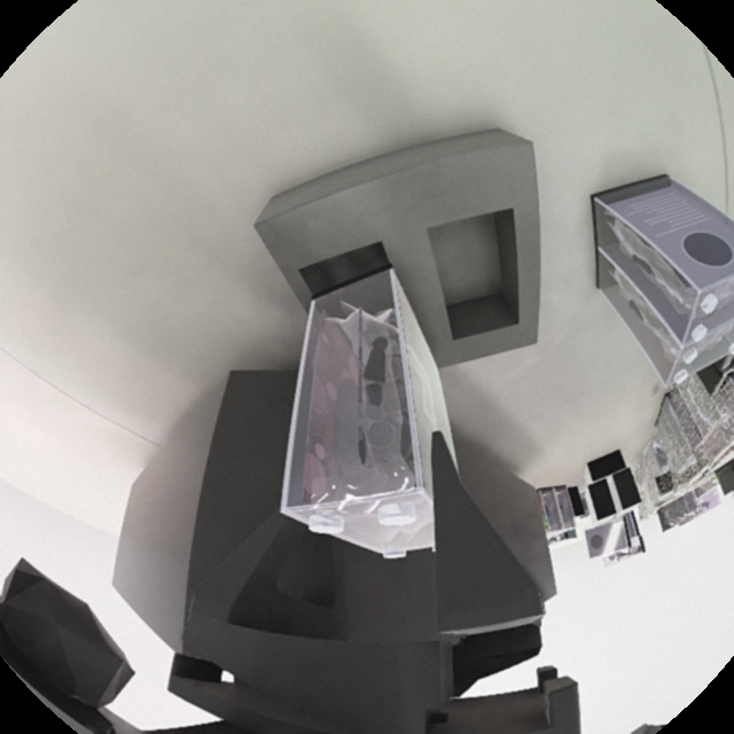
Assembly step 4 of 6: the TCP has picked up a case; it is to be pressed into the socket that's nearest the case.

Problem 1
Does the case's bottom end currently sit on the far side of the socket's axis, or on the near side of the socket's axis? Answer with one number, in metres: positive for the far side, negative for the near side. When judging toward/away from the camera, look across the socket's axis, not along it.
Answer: 0.0053
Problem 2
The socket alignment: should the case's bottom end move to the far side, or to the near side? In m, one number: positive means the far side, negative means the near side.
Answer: -0.0053
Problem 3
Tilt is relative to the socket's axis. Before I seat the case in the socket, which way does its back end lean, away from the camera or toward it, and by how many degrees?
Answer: Toward the camera, by 2 degrees.
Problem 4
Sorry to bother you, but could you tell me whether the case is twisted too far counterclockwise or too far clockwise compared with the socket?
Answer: Counterclockwise
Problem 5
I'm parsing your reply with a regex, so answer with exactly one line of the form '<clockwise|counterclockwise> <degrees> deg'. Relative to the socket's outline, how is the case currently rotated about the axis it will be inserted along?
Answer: counterclockwise 5 deg
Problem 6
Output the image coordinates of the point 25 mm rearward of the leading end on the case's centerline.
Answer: (384, 364)
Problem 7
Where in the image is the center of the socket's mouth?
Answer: (365, 312)
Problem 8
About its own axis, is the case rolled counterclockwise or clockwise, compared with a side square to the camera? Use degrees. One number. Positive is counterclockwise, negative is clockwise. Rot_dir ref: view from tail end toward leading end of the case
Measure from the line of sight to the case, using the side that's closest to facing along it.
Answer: 19
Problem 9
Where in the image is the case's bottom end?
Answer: (382, 333)
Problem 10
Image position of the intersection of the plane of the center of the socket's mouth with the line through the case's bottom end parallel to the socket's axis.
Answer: (380, 318)
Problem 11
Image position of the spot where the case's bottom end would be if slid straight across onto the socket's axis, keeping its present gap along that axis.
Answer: (366, 328)
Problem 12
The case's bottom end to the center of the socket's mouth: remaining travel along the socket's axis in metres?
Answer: 0.0142 m
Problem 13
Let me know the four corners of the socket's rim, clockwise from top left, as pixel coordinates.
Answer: (297, 269), (381, 241), (419, 348), (353, 365)
